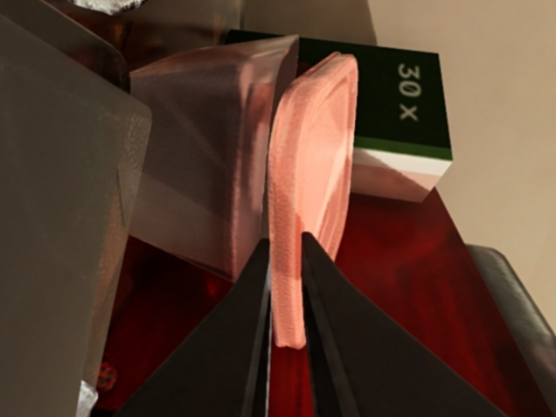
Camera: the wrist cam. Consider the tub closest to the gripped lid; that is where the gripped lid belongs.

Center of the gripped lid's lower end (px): [314, 185]
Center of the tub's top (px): [279, 152]
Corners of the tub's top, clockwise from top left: [301, 29], [282, 188], [251, 314], [274, 66]
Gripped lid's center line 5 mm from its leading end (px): [325, 187]
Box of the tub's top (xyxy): [251, 29, 301, 314]
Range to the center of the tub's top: 16.5 cm
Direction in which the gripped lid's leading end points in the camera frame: [-0.94, -0.13, 0.32]
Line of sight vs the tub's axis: 85.8°
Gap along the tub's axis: 17.6 mm
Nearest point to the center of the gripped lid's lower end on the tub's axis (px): [317, 157]
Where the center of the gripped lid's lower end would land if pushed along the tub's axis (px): [275, 179]

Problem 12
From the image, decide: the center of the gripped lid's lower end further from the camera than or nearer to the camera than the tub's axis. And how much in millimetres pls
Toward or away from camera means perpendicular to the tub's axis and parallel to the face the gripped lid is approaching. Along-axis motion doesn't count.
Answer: Hard to tell from this view: somewhere between 11.0 mm nearer and 13.0 mm further. I'd look again from closer, or from another side.

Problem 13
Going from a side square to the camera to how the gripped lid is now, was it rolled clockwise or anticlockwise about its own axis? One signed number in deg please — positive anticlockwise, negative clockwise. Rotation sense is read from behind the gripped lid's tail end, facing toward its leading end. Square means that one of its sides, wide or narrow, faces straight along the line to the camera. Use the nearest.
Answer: +29.5

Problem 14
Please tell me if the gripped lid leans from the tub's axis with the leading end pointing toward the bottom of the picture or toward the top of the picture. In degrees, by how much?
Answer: 0.5° down

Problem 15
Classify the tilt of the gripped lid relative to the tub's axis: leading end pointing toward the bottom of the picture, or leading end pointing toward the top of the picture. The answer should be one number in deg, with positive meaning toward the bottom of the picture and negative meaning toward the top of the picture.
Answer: +0.5

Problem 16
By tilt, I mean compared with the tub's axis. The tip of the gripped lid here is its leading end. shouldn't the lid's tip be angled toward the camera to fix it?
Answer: yes

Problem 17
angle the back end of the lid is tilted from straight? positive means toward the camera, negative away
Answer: +14.0°

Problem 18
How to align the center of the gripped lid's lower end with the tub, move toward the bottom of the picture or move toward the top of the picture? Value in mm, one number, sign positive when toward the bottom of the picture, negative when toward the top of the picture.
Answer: -12.6

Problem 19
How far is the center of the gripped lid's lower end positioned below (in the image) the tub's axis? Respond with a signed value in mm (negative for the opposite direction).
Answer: +12.6
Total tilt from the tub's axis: 14.0°
